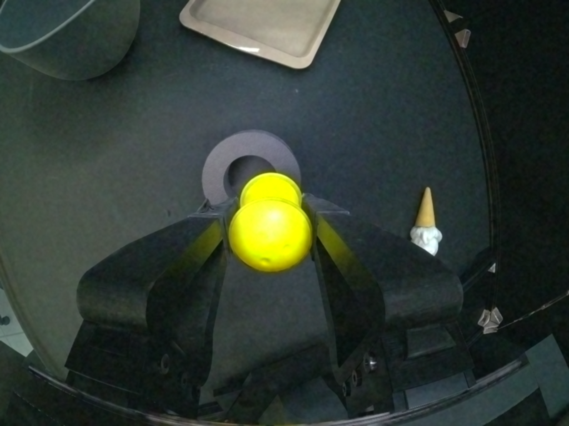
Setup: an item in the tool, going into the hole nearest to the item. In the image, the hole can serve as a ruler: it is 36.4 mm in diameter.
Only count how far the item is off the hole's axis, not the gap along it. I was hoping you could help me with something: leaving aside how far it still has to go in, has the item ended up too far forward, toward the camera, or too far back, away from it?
back

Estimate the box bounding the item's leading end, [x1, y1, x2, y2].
[240, 172, 302, 231]

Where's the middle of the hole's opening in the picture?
(250, 182)

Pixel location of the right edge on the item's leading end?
(302, 207)

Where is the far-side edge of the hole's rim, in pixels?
(247, 208)

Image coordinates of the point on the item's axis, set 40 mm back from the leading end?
(270, 236)

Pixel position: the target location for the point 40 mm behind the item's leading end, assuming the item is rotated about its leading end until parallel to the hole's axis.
(271, 237)

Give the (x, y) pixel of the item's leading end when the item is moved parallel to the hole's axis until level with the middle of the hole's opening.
(271, 187)

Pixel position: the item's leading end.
(271, 203)

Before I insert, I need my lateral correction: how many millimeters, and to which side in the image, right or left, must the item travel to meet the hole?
14.1 mm, left

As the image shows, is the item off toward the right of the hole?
Yes
